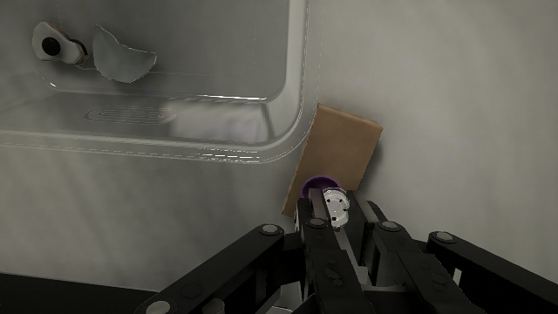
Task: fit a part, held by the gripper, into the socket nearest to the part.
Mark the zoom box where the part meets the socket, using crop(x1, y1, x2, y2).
crop(280, 150, 390, 260)
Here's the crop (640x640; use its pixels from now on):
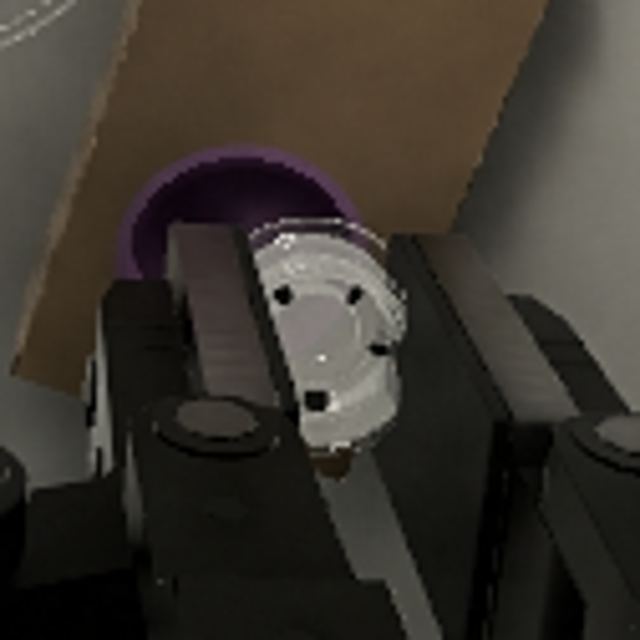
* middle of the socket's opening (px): (240, 263)
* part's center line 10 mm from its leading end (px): (319, 351)
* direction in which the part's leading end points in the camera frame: [0.09, -0.19, 0.98]
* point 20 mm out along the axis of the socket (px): (249, 363)
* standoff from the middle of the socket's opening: 1.8 mm
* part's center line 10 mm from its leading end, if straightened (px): (318, 363)
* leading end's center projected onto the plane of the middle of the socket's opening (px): (308, 304)
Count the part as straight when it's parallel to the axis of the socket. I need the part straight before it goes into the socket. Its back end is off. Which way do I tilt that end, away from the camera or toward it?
Away from the camera.
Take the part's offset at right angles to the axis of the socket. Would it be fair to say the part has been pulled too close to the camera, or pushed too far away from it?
pushed
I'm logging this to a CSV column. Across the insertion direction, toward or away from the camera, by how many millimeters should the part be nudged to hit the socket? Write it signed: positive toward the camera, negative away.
5.0
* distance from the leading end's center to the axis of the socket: 7.6 mm
